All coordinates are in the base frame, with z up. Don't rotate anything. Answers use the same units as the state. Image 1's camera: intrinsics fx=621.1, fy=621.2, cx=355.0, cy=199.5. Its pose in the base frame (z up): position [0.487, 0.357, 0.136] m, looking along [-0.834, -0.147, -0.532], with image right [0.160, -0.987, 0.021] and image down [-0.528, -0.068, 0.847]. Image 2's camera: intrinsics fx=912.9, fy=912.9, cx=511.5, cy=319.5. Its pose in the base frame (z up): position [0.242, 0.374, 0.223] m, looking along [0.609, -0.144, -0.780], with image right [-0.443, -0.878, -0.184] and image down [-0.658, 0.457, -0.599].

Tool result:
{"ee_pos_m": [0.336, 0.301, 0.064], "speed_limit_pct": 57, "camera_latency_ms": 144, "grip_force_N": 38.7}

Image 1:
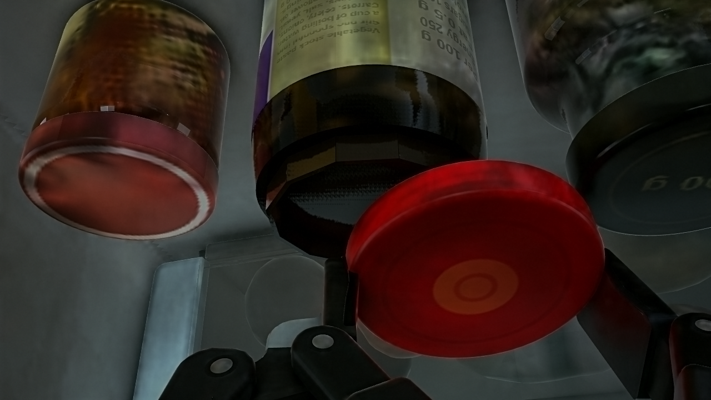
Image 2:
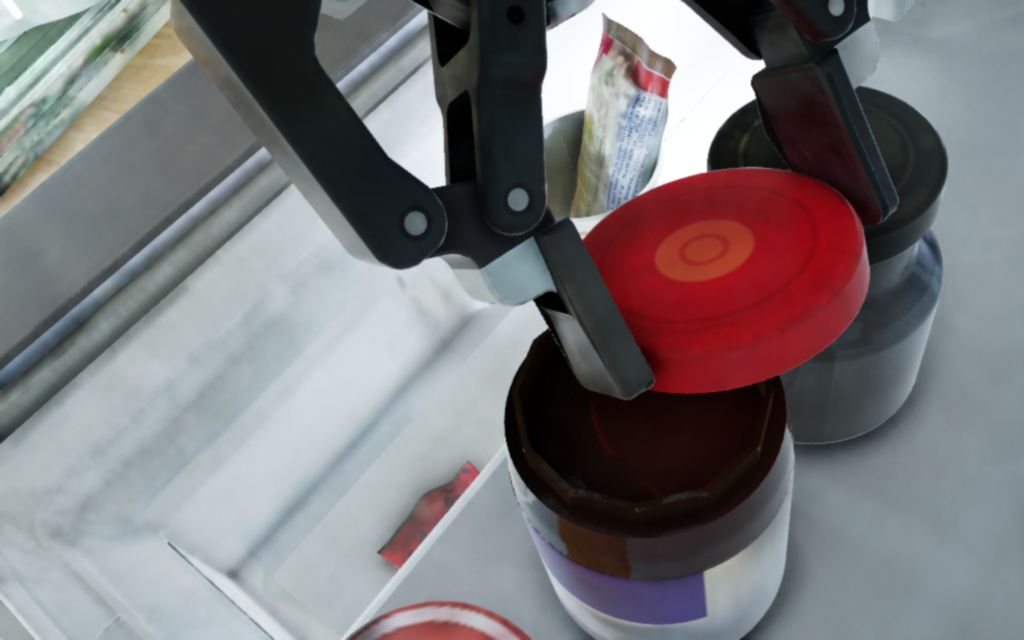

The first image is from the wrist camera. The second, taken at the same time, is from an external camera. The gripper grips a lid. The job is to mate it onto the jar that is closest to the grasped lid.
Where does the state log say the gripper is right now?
[0.336, 0.301, 0.064]
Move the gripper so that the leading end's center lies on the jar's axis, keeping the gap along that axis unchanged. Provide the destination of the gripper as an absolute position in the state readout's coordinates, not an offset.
[0.330, 0.325, 0.064]
